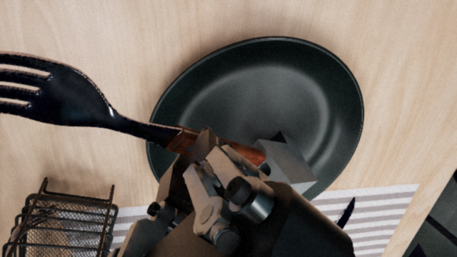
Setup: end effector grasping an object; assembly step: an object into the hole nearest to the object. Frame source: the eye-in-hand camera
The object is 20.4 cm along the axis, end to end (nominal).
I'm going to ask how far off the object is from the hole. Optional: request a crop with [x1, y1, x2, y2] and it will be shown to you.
[220, 120, 320, 220]
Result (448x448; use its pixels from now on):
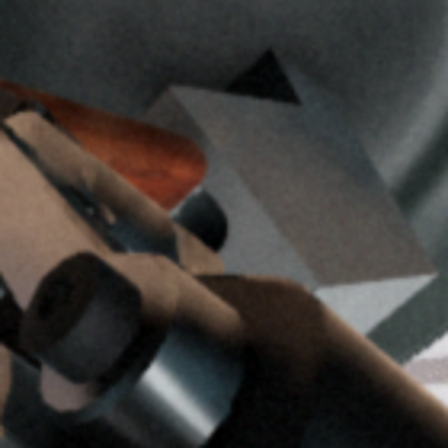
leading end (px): [167, 179]
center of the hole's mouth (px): [176, 237]
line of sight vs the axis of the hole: 28 deg
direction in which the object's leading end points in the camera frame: [0.52, 0.20, 0.83]
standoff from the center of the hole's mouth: 3.6 mm
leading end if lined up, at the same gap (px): [167, 238]
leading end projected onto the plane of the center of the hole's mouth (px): [176, 179]

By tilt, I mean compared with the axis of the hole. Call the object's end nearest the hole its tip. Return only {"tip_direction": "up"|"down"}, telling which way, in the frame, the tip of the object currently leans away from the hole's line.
{"tip_direction": "down"}

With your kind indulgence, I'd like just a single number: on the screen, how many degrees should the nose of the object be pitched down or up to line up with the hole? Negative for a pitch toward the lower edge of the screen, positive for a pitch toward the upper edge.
+6°

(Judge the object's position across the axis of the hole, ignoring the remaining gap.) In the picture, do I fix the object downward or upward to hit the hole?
Fix it downward in the picture.

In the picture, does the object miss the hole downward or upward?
It misses upward in the picture.

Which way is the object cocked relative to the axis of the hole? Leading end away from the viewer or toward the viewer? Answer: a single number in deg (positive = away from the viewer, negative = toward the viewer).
+2
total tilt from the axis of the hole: 6 deg
